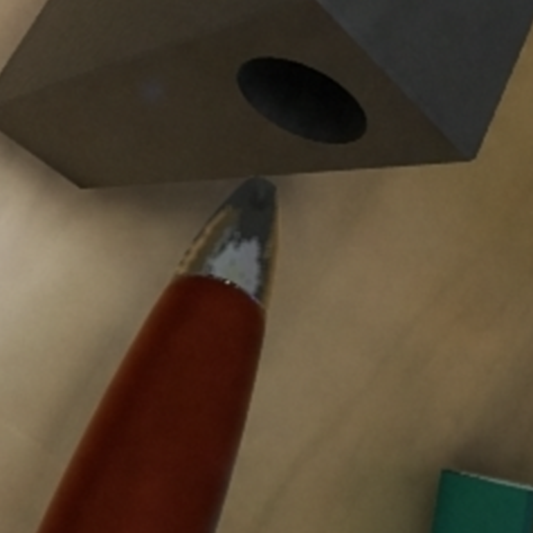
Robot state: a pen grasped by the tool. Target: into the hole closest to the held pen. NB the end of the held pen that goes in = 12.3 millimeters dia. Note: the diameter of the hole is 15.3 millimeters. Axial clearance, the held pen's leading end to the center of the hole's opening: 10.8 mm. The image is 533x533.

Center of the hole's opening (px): (300,103)
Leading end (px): (261,187)
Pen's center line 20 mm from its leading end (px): (196,350)
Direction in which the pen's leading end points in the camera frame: [0.34, -0.76, 0.56]
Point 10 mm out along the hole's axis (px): (261,180)
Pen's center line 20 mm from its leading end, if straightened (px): (173,360)
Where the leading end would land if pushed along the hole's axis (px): (304,103)
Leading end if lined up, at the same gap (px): (257,186)
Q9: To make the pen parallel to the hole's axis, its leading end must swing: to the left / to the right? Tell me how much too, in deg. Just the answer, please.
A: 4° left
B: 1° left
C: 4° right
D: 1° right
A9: C
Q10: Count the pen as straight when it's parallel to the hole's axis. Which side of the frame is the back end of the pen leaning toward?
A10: Right
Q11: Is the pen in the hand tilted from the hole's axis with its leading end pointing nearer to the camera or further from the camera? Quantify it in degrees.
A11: Further, 18°
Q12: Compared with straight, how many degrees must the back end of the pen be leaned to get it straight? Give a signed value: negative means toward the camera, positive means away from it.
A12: +18°
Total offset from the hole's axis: 0.5 mm
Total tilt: 18°
